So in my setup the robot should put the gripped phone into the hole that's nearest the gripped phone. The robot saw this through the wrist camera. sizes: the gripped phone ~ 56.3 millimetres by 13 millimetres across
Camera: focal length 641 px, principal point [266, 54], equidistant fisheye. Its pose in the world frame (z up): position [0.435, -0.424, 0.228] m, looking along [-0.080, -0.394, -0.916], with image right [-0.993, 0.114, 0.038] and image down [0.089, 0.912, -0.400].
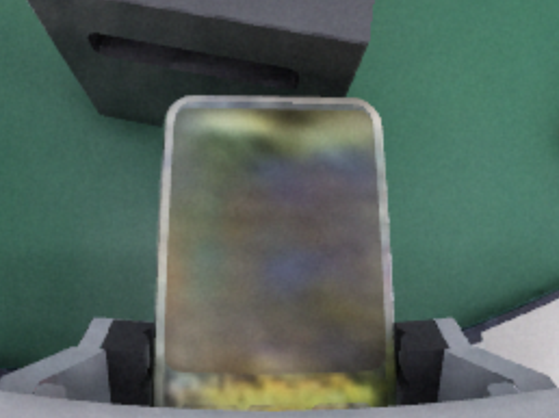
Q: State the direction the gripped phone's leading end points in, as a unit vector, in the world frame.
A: [-0.11, -0.99, -0.08]

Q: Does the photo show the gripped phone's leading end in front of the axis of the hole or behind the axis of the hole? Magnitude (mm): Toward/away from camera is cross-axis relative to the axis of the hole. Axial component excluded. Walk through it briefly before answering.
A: Leading end at [272, 101], hole at [191, 61]
Gap along the axis ≈ 7.4 mm
Pushed straight in, it lands at [277, 76]
Its miss has a component of 4.3 px toward the viewer
Scale that way ≈ 1.36 px/mm
Offset = 4.3 / 1.36 = 3.2 mm
Answer: 3.2 mm in front

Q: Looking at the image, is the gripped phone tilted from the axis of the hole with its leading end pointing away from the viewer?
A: Yes

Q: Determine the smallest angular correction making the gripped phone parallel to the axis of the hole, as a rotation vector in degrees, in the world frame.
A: [-4, 1, -10]

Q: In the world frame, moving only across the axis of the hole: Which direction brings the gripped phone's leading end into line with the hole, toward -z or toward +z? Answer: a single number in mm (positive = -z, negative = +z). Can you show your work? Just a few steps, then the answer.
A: Move to the right ≈ -23.6 mm, along [-0.95, 0.29, -0.09]
Move away from the viewer ≈ 3.1 mm, along [0.08, -0.03, -1.00]
z: -23.6 × -0.09 + 3.1 × -1.0 = -1.0 mm
Answer: 1.0

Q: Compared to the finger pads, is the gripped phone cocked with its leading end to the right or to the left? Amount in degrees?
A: 0°

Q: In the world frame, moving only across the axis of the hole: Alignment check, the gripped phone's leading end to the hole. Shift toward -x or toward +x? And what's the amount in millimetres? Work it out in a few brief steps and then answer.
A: Move to the right ≈ -23.6 mm, along [-0.95, 0.29, -0.09]
Move away from the viewer ≈ 3.1 mm, along [0.08, -0.03, -1.00]
x: -23.6 × -0.95 + 3.1 × 0.08 = 22.7 mm
Answer: 22.7 mm +x

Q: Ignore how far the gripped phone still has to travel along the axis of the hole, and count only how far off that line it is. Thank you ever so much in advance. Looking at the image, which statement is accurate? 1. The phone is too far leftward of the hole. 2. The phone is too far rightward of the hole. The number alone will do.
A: 2

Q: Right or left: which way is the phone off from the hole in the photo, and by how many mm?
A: Right, 23.6 mm

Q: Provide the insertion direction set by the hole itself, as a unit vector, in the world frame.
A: [-0.29, -0.96, 0.00]

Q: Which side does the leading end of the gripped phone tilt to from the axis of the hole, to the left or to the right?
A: Left

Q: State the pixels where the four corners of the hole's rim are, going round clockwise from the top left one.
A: [84, 30], [301, 70], [296, 91], [96, 54]

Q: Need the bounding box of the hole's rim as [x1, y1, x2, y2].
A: [84, 30, 301, 91]

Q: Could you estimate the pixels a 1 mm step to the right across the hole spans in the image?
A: 3.6
